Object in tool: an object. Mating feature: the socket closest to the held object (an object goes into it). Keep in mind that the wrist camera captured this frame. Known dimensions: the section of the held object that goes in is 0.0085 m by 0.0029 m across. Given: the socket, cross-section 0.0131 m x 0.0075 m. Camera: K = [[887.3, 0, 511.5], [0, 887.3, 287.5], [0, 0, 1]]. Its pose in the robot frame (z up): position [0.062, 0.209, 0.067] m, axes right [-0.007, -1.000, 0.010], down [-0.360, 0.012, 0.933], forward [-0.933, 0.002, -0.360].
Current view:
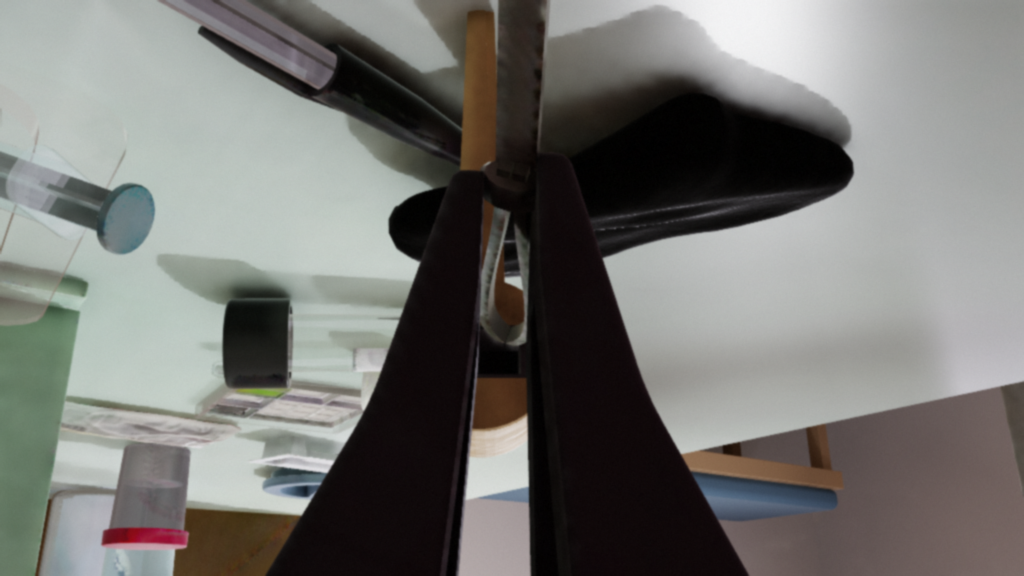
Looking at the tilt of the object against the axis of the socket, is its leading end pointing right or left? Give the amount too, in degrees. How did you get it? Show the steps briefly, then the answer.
Leading end at (507, 335)
50 mm back along its center line: (517, 127)
If it were straight, that would be at (515, 179)
The difference has a component of 2.5 px right
At about 9.84 px/mm, that's 2.5 / 9.84 = 0.3 mm
Its rear end leans asin(0.3 / 50) = 0° that way
So: 0°

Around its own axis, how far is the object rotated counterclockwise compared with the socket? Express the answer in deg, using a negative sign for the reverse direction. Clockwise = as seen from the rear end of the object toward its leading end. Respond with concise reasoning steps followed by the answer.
Across its leading end, its midline runs from (491, 330) to (524, 340)
Matched to the socket, that would run from (490, 335) to (525, 335)
So it's rolled about 19° clockwise
So: -19

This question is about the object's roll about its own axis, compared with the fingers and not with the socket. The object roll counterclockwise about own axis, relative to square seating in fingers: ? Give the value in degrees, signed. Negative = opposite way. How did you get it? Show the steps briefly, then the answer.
Across its leading end, its midline runs from (491, 330) to (524, 340)
Square in the fingers, that would run from (490, 334) to (525, 335)
So it's rolled about 17° clockwise
So: -17

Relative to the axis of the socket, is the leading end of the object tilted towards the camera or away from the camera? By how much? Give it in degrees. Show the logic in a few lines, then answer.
Leading end at (507, 335)
50 mm back along its center line: (517, 127)
If it were straight, that would be at (515, 179)
The difference has a component of 54.6 px away from the camera
At about 8.64 px/mm, that's 54.6 / 8.64 = 6.3 mm
Its rear end leans asin(6.3 / 50) = 7° that way, so its leading end points towards the camera
So: towards, 7°

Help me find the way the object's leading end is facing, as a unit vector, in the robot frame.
[-0.99, 0.03, 0.13]

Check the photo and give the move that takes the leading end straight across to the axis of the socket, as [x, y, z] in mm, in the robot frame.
[0.1, 4.4, 0.3]

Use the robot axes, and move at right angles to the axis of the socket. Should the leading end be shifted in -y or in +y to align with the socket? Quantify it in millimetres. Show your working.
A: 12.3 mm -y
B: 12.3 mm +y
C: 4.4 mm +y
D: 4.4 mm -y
Move right ≈ -4.4 mm, along [-0.03, -1.00, 0.00]
Move away from the camera ≈ -0.3 mm, along [0.00, 0.00, -1.00]
y: -4.4 × -1.0 + -0.3 × 0.0 = 4.4 mm
So: C

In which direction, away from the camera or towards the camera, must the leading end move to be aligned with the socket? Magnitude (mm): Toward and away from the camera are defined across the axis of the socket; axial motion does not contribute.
towards, 0.3 mm

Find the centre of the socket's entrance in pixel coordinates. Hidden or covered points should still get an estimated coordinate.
(479, 351)

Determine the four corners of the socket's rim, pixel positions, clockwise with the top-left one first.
(439, 329), (520, 329), (520, 373), (438, 374)

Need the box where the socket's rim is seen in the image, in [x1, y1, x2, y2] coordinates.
[438, 329, 520, 374]

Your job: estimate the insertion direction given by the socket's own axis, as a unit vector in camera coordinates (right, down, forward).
[-0.02, 0.36, 0.93]

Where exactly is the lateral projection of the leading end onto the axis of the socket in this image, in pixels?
(478, 336)

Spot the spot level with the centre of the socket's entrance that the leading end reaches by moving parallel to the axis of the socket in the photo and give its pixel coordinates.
(507, 349)
